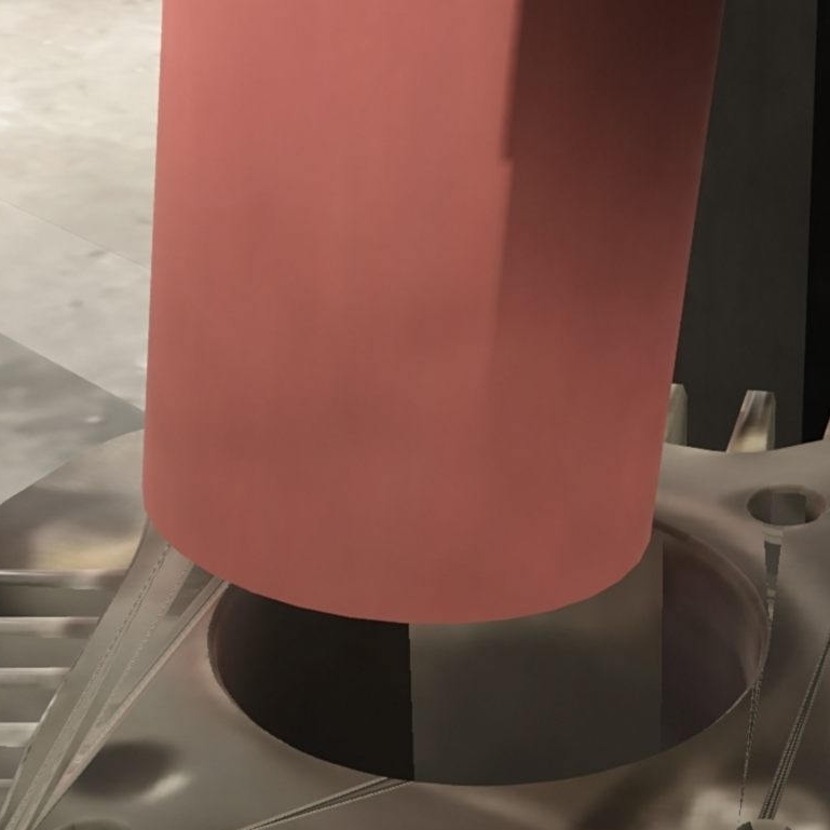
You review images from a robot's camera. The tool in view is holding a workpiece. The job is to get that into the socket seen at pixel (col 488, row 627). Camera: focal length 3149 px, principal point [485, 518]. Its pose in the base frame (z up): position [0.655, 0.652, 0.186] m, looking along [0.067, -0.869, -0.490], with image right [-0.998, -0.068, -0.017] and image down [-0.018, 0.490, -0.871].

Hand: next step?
Tilt the workpiece's rear end 6 degrees left and 3 degrees to the near side, pivoting on its bottom. Move the workpiece 7.7 mm right and 14.8 mm to the near side. Then slide it straight in.
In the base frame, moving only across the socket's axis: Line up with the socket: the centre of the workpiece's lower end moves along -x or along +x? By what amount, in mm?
9.1 mm -x
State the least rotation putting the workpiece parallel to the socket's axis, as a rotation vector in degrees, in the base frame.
[-4, 6, 0]
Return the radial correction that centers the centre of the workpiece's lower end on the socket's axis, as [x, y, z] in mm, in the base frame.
[-9.1, 14.0, 0.0]
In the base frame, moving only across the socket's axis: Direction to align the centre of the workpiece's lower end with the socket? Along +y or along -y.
+y
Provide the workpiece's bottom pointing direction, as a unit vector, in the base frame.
[0.11, 0.06, -0.99]
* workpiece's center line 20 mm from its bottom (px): [416, 298]
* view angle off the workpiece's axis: 64 degrees
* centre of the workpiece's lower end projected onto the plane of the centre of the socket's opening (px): [399, 545]
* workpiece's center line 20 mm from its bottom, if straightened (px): [390, 302]
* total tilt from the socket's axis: 7 degrees
